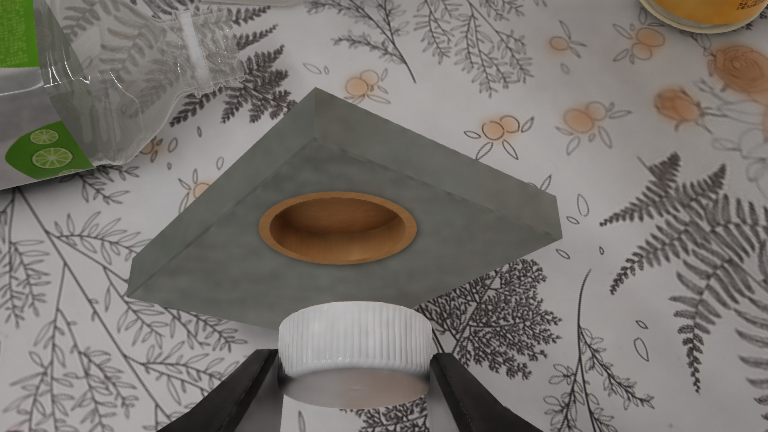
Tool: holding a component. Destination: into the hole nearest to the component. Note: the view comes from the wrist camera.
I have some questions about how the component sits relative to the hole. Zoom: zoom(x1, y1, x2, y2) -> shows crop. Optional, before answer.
zoom(200, 62, 570, 432)
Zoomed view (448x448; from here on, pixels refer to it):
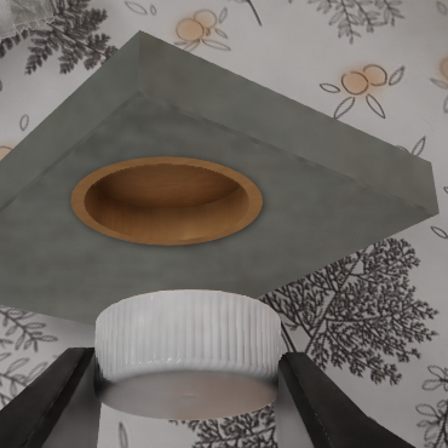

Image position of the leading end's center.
(188, 325)

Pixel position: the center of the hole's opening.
(167, 205)

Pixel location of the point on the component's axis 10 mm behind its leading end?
(188, 380)

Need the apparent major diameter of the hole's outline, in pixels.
165

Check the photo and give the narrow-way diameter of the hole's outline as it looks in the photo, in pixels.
76

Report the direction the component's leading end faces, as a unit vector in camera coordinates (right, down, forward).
[-0.02, -0.87, 0.50]

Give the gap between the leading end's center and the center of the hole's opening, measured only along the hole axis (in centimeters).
2.84

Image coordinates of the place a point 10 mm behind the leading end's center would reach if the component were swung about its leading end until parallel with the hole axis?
(188, 380)

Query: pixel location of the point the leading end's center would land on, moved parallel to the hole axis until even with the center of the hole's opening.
(188, 185)

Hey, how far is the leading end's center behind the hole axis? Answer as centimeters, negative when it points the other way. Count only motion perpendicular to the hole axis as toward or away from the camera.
-0.84

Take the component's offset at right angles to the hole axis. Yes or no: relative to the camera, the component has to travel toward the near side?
No

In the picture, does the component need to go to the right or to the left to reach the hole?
It needs to go to the left.
